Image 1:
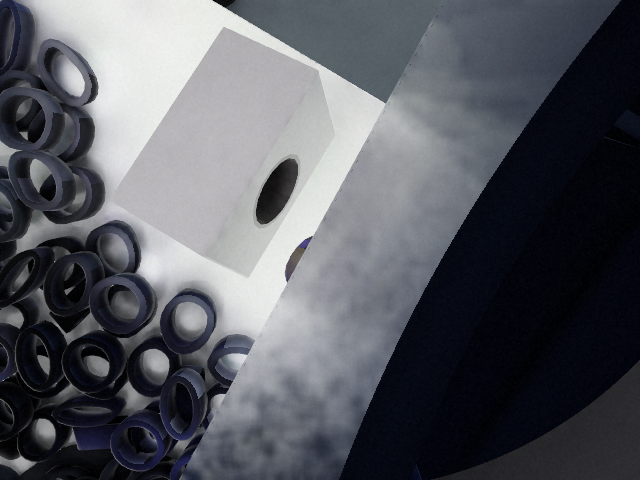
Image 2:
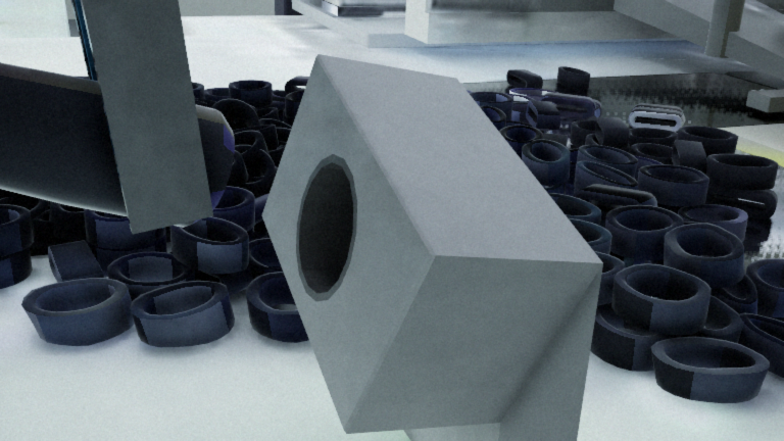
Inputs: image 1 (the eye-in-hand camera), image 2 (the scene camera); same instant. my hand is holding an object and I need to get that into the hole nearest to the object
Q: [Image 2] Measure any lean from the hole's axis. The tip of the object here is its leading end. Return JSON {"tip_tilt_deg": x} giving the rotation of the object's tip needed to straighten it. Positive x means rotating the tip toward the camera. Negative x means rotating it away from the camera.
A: {"tip_tilt_deg": 2}
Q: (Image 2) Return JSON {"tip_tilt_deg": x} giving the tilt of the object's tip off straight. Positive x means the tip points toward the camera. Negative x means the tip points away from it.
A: {"tip_tilt_deg": -2}
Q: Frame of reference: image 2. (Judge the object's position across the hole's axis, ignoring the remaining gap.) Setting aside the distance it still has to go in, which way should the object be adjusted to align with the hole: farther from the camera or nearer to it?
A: Nearer
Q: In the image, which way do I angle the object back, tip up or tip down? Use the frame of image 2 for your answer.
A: Tip up
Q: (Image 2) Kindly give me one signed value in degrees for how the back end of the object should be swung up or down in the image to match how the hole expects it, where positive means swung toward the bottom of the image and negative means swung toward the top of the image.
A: +7°
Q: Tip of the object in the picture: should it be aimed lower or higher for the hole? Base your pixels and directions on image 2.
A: higher
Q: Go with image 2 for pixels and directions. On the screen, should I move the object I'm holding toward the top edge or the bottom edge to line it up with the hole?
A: bottom
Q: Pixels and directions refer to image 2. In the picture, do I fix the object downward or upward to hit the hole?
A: Fix it downward in the picture.
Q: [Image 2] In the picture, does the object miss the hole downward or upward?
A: It misses upward in the picture.
